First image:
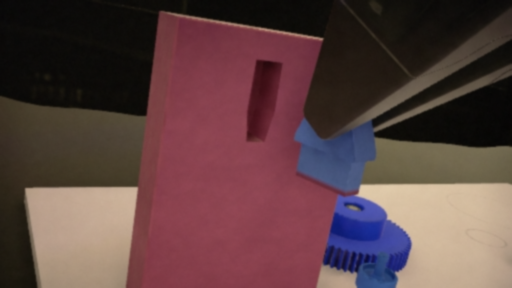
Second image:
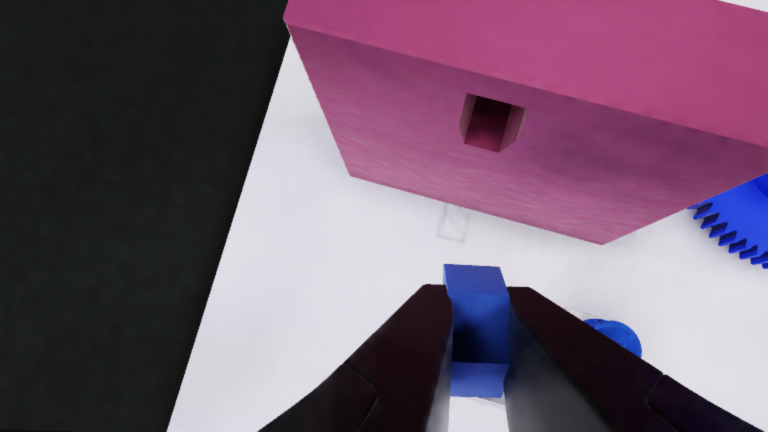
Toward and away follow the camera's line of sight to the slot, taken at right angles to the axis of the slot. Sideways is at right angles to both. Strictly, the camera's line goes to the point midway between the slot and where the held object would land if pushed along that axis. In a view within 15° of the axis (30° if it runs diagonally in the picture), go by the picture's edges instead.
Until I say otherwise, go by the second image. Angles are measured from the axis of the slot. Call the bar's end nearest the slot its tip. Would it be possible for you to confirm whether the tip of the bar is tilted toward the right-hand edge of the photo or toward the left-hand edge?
It is tilted toward the left-hand edge.

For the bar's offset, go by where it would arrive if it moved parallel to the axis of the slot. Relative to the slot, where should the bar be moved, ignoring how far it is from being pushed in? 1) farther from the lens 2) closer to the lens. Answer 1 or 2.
2

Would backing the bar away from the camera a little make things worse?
Yes

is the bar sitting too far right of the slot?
yes

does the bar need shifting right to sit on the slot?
no
